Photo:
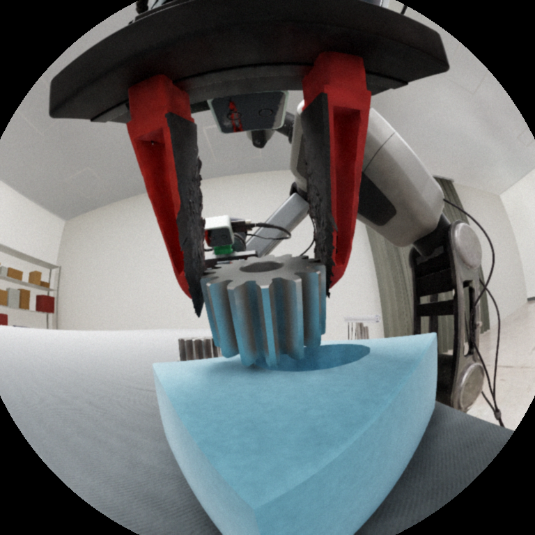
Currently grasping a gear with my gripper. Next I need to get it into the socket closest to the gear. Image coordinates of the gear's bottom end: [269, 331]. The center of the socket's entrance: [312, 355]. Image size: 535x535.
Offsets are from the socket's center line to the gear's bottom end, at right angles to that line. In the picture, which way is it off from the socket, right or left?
left

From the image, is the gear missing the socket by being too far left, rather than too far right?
Yes

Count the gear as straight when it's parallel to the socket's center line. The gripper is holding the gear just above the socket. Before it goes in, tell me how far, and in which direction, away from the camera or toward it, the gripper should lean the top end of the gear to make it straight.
28 degrees, away from the camera

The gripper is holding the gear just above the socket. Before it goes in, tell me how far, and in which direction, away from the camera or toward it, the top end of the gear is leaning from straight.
28 degrees, toward the camera

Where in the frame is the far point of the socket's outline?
[307, 346]

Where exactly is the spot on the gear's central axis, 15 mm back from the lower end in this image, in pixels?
[265, 295]

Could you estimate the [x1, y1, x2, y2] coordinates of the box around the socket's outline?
[254, 344, 370, 371]

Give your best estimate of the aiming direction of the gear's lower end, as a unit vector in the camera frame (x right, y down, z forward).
[0.10, 0.97, 0.24]

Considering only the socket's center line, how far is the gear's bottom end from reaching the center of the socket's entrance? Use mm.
11.0 mm

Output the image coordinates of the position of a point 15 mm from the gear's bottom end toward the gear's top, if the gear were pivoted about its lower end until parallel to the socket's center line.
[265, 292]

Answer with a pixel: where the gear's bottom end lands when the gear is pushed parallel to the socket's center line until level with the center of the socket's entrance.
[271, 359]
